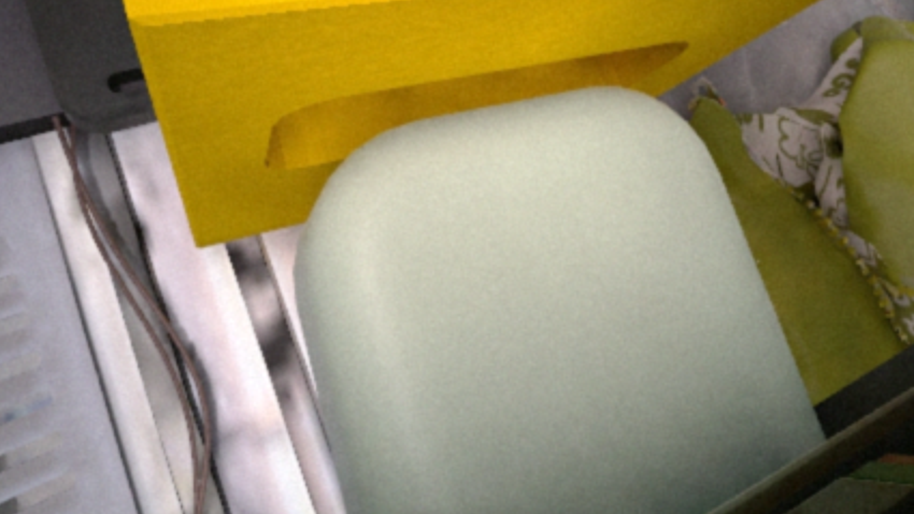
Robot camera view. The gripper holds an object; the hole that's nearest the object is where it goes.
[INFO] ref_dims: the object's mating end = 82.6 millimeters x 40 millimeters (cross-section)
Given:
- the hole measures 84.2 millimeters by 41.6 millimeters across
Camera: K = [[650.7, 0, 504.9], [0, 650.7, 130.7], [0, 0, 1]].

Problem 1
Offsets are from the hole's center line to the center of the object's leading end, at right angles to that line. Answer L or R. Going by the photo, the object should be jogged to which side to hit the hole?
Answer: R
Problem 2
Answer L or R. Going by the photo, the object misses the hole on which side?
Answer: L
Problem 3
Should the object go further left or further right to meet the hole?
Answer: right
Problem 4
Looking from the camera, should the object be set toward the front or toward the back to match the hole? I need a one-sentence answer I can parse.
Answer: It should be set toward the front.
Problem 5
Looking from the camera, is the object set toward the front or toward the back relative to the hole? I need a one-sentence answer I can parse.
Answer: It is set toward the back.
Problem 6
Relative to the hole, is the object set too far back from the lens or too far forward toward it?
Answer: Too far back from the lens, 4.3 mm.
